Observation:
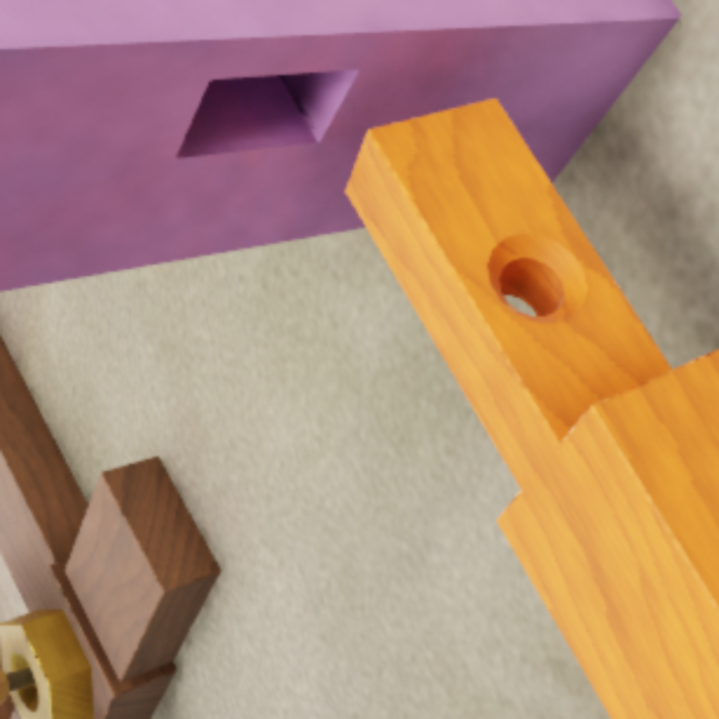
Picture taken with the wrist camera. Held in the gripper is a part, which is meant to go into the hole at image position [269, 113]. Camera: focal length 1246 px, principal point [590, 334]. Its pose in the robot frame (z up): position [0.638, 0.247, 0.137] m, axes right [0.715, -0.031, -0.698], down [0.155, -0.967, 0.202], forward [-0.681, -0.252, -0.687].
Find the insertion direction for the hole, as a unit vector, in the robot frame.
[-0.68, 0.74, 0.00]
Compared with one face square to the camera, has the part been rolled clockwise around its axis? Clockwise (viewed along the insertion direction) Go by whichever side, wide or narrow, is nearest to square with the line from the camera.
Yes
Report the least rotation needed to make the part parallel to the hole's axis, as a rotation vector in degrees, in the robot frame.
[-1, 0, 0]
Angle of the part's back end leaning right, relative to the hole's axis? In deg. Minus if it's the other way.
1
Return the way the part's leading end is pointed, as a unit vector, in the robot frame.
[-0.68, 0.74, 0.01]
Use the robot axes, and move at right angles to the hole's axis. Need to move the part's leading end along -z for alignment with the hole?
No
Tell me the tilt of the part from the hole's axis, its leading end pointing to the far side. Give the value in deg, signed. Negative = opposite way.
0
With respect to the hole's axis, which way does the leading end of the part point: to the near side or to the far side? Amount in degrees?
0°
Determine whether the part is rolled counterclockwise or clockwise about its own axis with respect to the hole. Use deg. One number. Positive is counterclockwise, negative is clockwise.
10
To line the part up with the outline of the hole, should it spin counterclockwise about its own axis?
No
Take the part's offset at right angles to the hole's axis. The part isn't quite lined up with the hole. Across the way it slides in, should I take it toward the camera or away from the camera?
toward
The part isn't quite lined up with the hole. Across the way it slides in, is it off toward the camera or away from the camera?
away
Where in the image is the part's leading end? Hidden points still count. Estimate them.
[420, 143]
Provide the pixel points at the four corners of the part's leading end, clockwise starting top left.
[366, 128], [497, 96], [467, 156], [343, 190]
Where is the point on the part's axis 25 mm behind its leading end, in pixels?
[524, 312]
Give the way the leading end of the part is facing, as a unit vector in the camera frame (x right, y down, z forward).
[-0.52, -0.81, 0.27]
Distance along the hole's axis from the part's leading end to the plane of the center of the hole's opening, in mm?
7.1 mm
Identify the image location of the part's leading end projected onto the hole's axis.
[297, 162]
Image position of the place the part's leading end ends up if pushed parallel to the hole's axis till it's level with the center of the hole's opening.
[392, 98]
